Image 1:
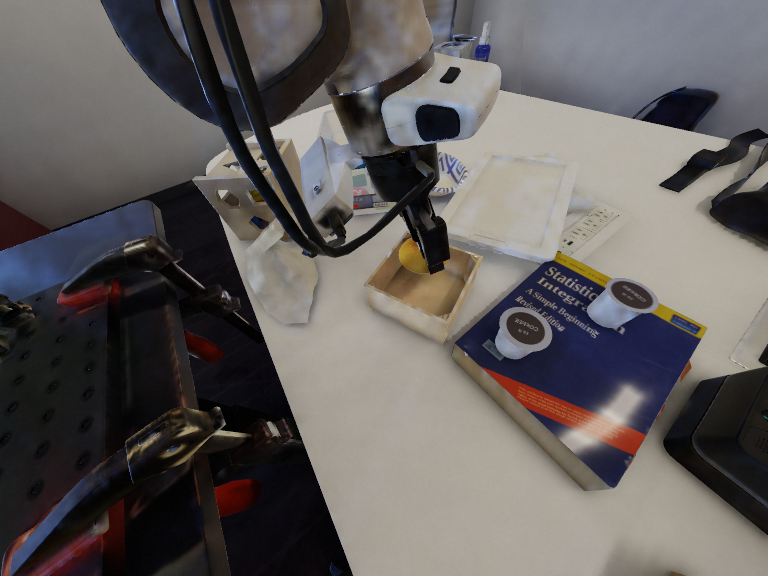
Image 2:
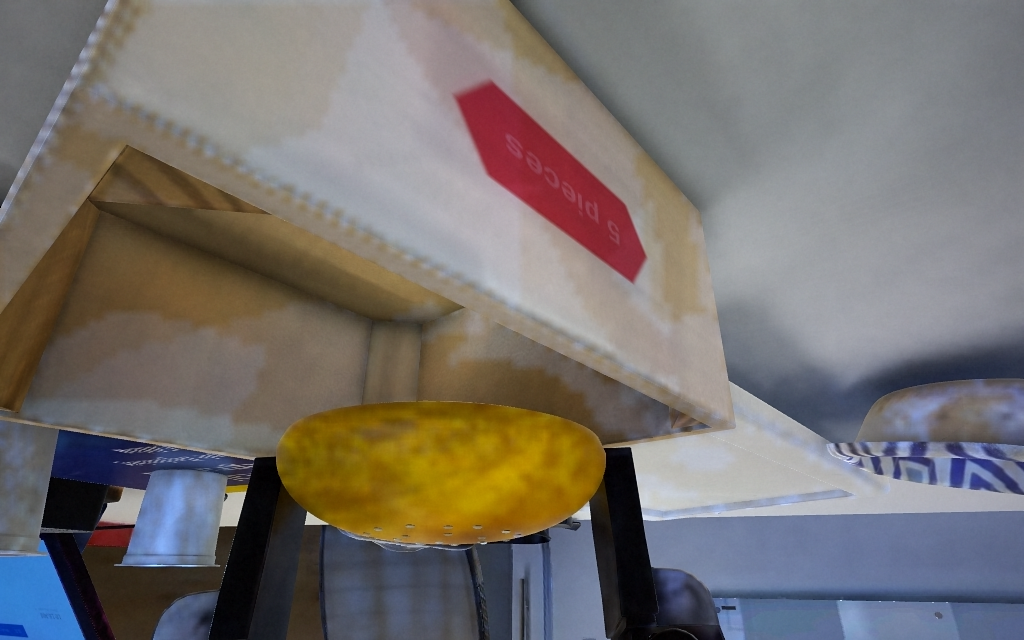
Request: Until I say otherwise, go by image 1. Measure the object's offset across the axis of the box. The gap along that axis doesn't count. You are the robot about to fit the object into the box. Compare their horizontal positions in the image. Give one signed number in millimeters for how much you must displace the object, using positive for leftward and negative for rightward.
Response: -3.3 mm
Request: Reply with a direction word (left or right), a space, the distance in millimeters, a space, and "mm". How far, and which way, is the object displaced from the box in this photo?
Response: left 3.3 mm
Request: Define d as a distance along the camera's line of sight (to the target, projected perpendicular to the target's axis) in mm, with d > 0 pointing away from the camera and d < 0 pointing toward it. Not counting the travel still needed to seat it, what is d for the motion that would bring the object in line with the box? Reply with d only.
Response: -25.0
